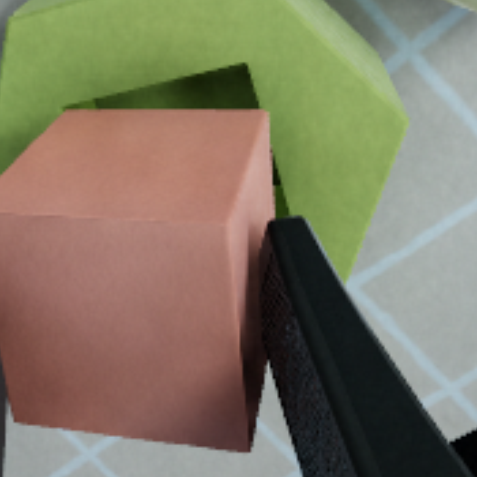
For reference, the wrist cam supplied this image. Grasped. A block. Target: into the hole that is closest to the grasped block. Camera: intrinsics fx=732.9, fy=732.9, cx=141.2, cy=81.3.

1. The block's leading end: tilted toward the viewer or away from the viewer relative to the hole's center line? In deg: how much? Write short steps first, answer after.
If it were straight, the block would be seen about 30° from end-on
It's seen about 33° from end-on
Its tail end leans 33 - 30 = 3° away from the viewer, so its leading end points toward the viewer
Answer: Toward, 3 deg

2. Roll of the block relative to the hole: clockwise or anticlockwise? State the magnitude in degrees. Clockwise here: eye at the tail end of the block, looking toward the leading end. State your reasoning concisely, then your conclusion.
Across its leading end, its midline runs from (79, 198) to (275, 206)
Matched to the hole, that would run from (84, 214) to (272, 188)
So it's rolled about 11° clockwise
Answer: Clockwise, 11 deg

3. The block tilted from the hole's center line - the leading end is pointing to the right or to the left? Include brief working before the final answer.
Leading end at (173, 202)
30 mm back along its center line: (119, 312)
If it were straight, that would be at (149, 315)
The difference has a component of 30.5 px to the left
At about 7.46 px/mm, that's 30.5 / 7.46 = 4.1 mm
Its tail end leans asin(4.1 / 30) = 8° that way, so its leading end points to the right
Answer: Right

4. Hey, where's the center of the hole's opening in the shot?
(178, 172)

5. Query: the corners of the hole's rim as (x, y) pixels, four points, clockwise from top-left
(57, 108), (246, 60), (296, 236), (118, 270)

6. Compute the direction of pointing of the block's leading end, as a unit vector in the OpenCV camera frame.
[0.28, -0.35, 0.89]

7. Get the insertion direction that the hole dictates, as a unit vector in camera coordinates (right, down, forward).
[0.15, -0.35, 0.93]

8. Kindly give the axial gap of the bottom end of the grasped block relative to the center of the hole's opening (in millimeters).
10.5 mm

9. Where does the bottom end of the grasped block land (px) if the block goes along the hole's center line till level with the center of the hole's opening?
(179, 173)

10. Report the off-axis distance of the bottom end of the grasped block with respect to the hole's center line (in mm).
0.4 mm
